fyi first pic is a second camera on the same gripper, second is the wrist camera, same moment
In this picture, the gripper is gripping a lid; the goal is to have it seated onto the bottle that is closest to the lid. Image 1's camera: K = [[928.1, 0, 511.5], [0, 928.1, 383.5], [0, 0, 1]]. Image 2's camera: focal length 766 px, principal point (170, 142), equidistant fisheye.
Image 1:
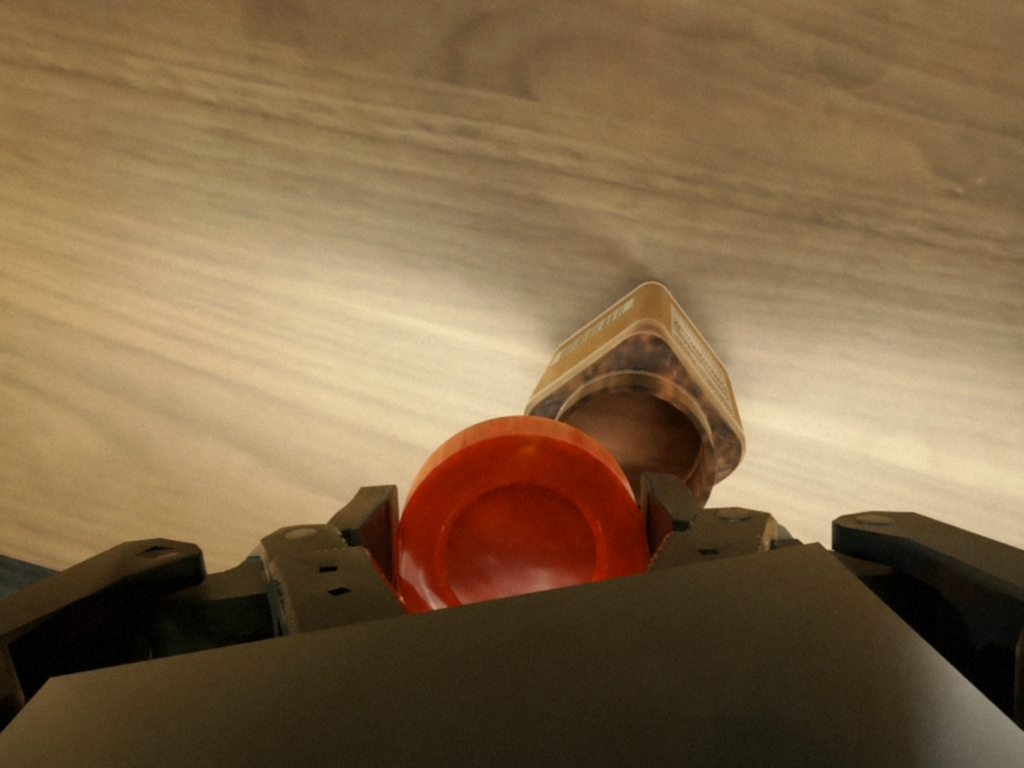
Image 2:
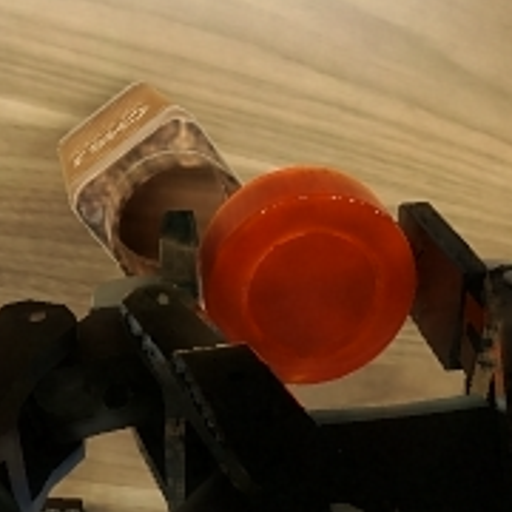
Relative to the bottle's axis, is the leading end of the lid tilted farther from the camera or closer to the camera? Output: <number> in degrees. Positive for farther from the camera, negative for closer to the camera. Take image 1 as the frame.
8

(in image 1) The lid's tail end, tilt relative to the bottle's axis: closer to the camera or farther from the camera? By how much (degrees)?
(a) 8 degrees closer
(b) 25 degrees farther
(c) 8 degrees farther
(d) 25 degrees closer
a

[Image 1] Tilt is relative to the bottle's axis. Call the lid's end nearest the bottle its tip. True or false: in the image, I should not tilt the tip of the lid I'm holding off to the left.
True

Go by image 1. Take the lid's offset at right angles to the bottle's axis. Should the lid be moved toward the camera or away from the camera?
toward the camera
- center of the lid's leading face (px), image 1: (520, 531)
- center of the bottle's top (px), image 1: (628, 467)
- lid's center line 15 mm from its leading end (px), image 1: (521, 558)
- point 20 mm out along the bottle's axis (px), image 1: (623, 501)
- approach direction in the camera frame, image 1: [0.16, -0.24, 0.96]
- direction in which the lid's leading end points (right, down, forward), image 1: [0.00, -0.15, 0.99]
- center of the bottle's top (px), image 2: (184, 232)
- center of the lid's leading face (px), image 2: (299, 262)
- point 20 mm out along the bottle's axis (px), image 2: (202, 257)
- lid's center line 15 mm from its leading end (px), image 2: (312, 293)
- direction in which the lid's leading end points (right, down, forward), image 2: [-0.02, -0.27, 0.96]
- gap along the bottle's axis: 33 mm
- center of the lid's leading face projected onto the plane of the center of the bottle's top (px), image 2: (256, 221)
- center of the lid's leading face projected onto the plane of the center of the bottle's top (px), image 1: (542, 472)

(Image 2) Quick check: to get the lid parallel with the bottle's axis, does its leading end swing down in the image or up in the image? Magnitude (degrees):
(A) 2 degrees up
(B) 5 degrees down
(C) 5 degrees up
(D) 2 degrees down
B

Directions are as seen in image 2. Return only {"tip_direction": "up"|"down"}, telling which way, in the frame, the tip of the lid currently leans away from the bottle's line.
{"tip_direction": "up"}
